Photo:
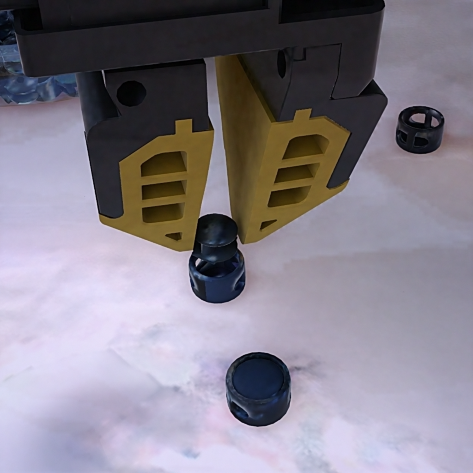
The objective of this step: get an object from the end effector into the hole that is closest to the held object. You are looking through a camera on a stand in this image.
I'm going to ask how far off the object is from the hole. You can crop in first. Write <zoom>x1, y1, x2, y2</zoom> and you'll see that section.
<zoom>170, 210, 270, 310</zoom>
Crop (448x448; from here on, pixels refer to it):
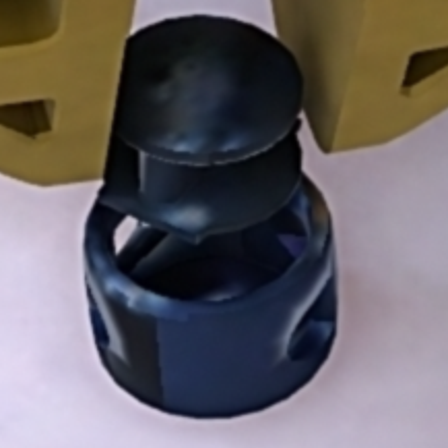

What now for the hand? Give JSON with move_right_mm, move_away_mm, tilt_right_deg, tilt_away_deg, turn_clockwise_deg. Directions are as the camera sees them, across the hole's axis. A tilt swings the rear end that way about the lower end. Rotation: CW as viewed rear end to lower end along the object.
{"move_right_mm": 0.1, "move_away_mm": -3.1, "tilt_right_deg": -4, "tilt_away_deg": -1, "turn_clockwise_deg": 0}
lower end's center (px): (201, 166)
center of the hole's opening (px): (206, 223)
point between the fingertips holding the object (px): (183, 95)
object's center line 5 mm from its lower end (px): (201, 109)
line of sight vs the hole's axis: 46°
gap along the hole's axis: 2 mm
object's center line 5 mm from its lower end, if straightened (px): (196, 110)
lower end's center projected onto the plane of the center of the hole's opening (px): (203, 191)
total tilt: 4°
